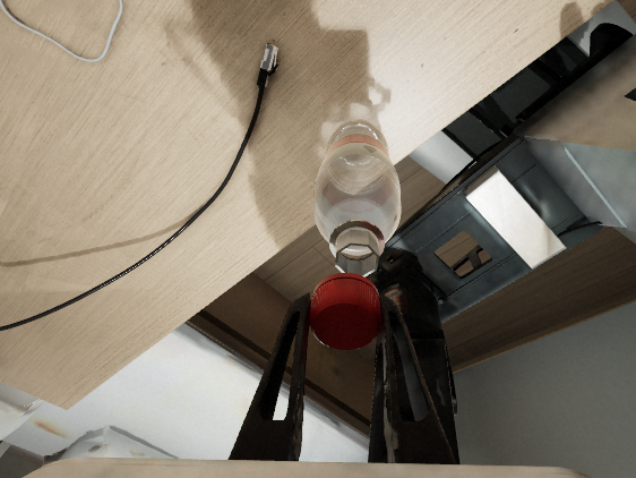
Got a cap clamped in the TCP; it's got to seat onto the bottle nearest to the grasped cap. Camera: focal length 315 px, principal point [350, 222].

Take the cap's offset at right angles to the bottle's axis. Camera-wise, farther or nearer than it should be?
Nearer
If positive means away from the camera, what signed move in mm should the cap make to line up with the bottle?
+4 mm
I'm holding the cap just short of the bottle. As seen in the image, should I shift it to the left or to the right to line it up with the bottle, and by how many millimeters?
To the right, 5 mm
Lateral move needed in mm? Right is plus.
5 mm
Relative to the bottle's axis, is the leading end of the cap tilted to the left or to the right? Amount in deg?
1° left
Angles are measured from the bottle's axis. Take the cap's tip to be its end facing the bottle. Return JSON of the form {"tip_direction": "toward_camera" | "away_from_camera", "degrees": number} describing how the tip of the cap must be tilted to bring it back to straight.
{"tip_direction": "toward_camera", "degrees": 4}
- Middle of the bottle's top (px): [356, 261]
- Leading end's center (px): [346, 299]
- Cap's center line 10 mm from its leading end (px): [345, 315]
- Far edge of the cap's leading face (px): [345, 324]
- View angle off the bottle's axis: 38°
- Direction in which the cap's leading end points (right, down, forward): [0.01, -0.45, 0.89]
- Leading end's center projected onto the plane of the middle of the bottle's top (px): [348, 255]
